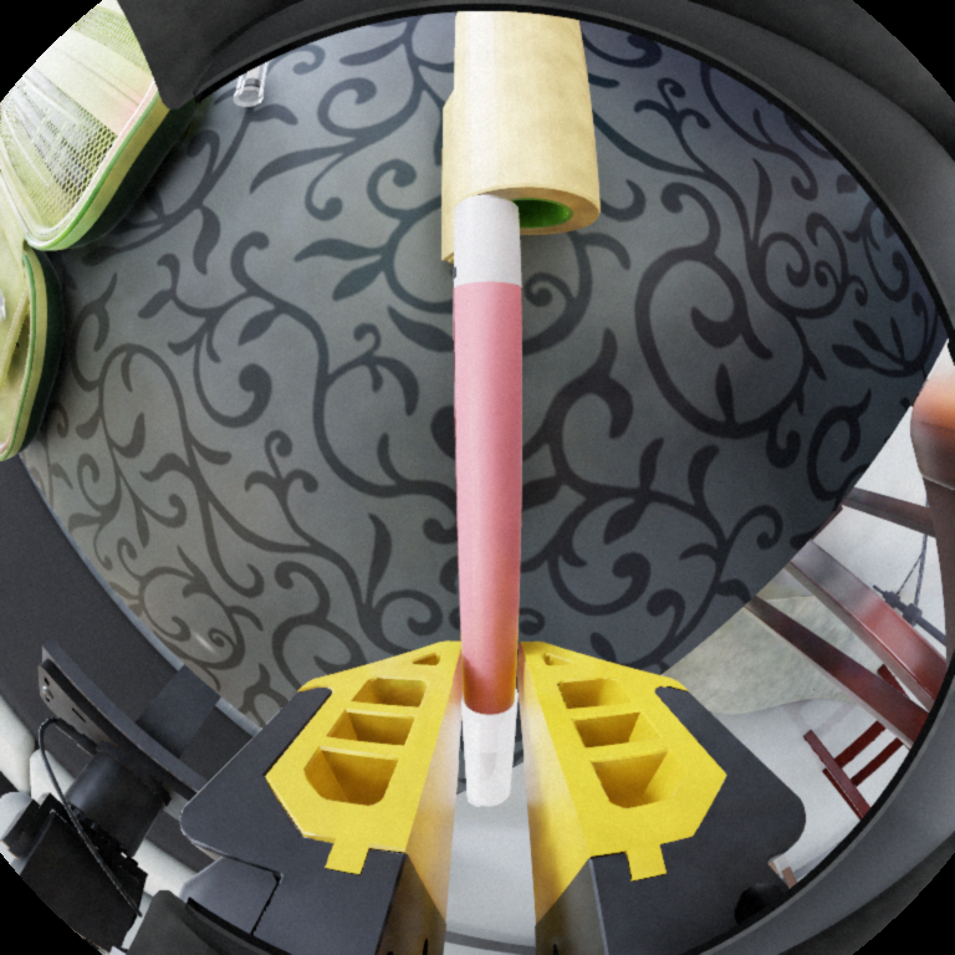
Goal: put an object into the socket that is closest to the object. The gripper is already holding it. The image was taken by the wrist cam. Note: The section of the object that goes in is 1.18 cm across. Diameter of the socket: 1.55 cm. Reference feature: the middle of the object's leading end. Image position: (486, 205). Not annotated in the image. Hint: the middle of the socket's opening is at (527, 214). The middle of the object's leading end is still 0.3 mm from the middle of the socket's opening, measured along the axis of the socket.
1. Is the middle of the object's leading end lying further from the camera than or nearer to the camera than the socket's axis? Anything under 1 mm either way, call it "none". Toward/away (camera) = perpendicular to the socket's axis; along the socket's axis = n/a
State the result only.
nearer
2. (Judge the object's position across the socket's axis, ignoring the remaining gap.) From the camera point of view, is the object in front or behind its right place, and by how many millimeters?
In front, 6 mm
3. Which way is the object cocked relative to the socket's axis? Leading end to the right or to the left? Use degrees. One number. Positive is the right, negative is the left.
-0.4
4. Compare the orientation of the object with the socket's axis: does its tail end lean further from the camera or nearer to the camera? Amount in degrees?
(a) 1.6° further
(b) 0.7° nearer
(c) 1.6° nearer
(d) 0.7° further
c
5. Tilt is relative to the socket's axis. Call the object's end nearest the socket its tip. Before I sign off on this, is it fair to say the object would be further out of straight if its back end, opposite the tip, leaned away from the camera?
No
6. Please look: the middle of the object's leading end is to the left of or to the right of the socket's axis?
left
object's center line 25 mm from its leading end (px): (488, 339)
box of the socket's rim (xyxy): [486, 199, 568, 226]
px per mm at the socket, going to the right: 5.3
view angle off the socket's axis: 69.5°
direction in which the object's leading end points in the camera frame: [-0.01, -0.97, -0.24]
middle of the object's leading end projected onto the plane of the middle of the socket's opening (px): (486, 203)
